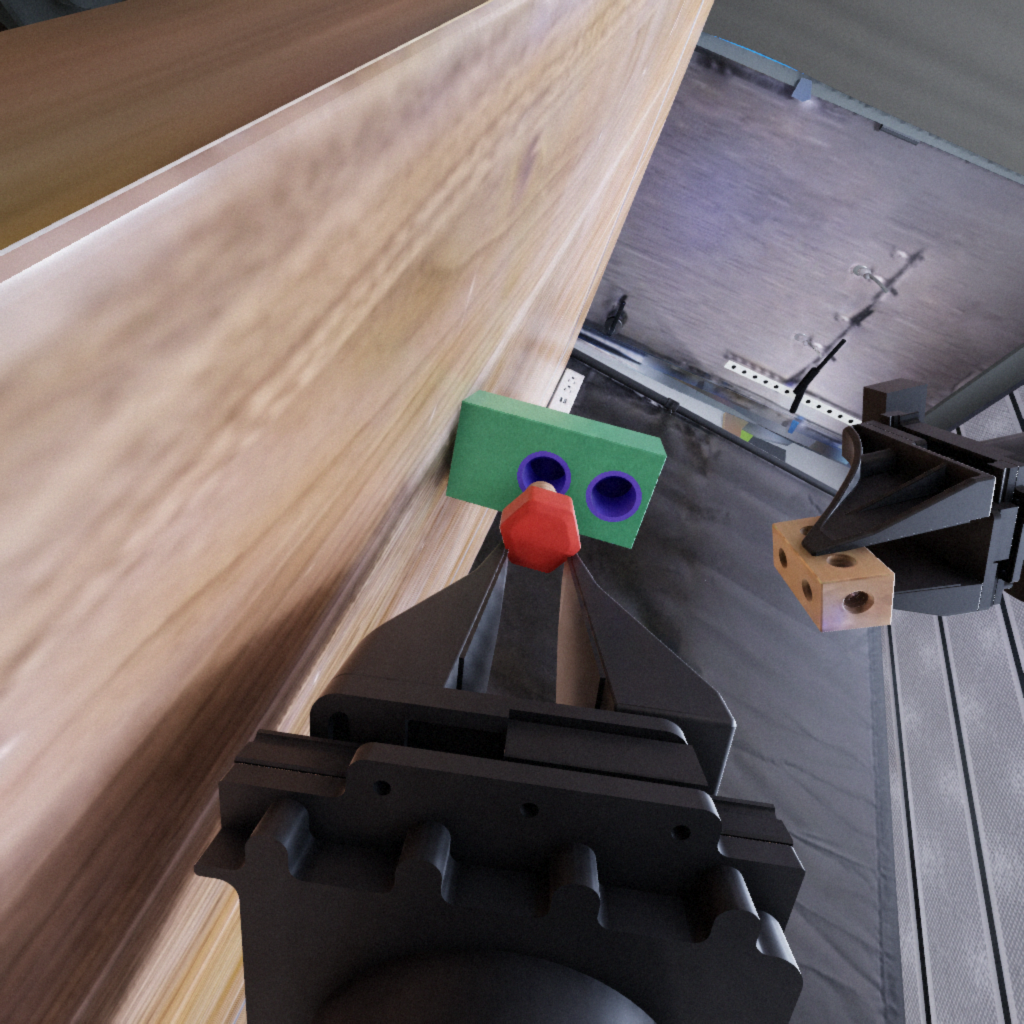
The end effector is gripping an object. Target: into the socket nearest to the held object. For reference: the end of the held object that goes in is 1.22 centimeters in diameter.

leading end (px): (540, 495)
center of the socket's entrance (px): (543, 477)
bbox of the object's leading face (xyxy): [524, 480, 557, 510]
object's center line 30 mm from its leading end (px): (540, 532)
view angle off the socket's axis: 20 degrees
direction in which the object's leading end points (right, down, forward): [0.06, -0.42, 0.90]
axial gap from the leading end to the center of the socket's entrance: 7.2 mm
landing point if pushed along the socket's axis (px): (543, 488)
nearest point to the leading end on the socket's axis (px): (541, 483)

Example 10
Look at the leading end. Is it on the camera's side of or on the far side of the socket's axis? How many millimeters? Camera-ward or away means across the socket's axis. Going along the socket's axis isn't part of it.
far side, 4.4 mm

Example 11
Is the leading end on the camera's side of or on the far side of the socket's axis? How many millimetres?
far side, 4.4 mm

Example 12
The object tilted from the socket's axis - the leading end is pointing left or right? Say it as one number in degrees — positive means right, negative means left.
-8
